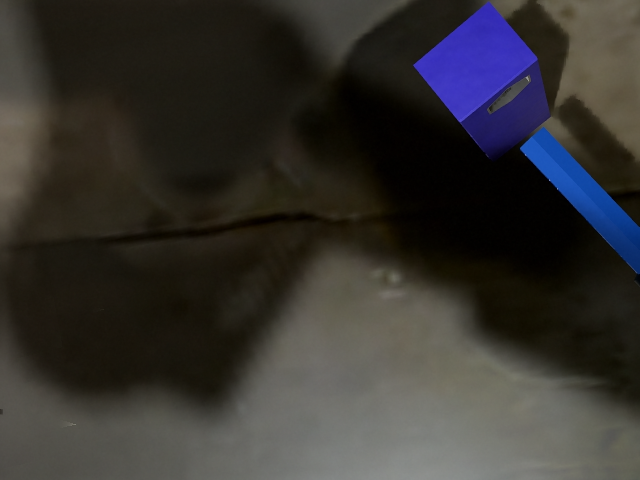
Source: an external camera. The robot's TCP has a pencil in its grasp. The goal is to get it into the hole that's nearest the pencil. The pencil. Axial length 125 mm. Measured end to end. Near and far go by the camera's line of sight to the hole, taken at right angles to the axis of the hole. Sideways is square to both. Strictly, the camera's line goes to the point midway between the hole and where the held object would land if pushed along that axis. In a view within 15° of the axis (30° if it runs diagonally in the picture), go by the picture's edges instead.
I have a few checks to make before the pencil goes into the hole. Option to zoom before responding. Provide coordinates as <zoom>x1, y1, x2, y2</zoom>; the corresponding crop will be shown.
<zoom>420, 0, 640, 220</zoom>
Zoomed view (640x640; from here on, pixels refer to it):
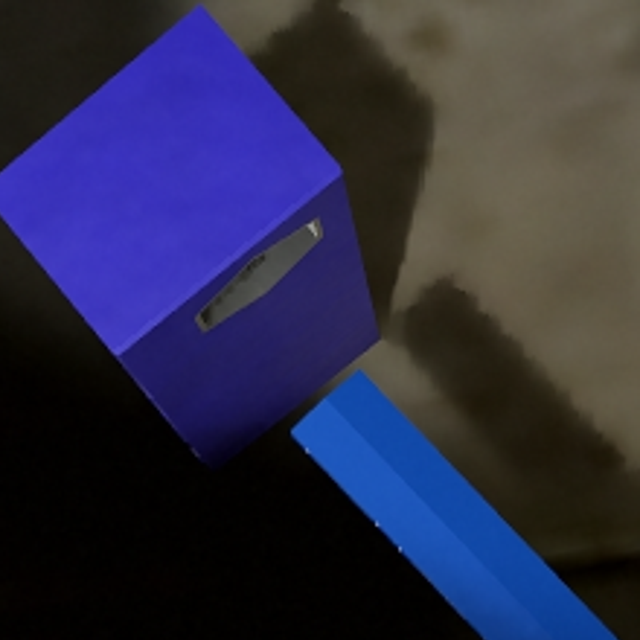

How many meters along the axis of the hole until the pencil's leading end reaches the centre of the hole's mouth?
0.0139 m

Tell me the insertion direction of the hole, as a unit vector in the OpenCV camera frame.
[-0.58, -0.78, 0.22]

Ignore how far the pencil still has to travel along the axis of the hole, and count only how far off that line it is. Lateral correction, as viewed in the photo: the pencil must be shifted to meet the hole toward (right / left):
Right

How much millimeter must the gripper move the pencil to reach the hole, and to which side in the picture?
2.7 mm to the right

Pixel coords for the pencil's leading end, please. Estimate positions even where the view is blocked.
x=325, y=402

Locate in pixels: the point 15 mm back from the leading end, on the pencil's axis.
x=439, y=523

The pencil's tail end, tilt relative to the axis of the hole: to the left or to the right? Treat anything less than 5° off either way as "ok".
ok

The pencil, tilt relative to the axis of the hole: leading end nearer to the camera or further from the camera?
nearer

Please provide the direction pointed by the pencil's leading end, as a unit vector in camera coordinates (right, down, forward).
[-0.65, -0.74, 0.15]

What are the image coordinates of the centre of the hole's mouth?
x=259, y=276

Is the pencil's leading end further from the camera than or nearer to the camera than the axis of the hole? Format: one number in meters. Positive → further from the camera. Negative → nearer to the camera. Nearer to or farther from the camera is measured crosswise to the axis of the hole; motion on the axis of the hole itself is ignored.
-0.0045

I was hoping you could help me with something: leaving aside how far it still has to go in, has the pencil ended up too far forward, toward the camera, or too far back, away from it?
forward

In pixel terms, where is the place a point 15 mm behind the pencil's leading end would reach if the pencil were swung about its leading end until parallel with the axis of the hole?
x=430, y=529

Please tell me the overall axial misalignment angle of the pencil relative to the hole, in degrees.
6°
